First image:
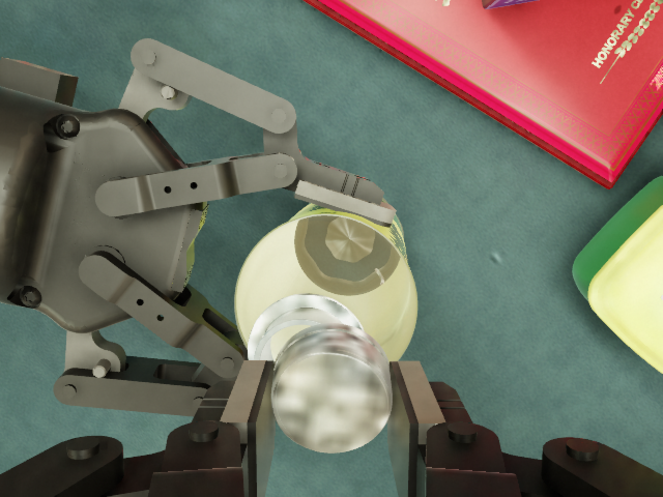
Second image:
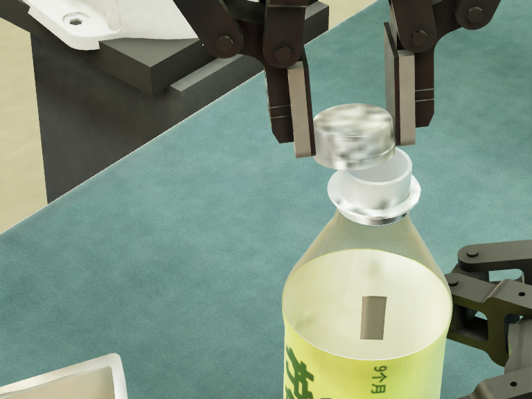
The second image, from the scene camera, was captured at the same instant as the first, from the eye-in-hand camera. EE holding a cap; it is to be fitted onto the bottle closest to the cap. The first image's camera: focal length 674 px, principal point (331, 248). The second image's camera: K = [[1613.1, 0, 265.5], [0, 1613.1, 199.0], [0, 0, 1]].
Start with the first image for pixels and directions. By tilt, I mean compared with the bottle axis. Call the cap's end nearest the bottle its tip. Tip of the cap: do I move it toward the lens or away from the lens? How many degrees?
Away from the lens, 9°
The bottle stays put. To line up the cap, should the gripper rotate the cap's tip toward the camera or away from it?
Rotate the tip 9° away from the camera.
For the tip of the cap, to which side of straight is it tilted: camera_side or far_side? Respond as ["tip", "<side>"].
["tip", "camera_side"]
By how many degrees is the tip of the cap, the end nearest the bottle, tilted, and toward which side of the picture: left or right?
6° to the left
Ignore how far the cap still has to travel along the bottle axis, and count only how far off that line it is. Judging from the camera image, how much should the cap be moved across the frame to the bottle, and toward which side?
7.3 mm toward the left
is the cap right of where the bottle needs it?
yes
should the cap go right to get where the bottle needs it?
no
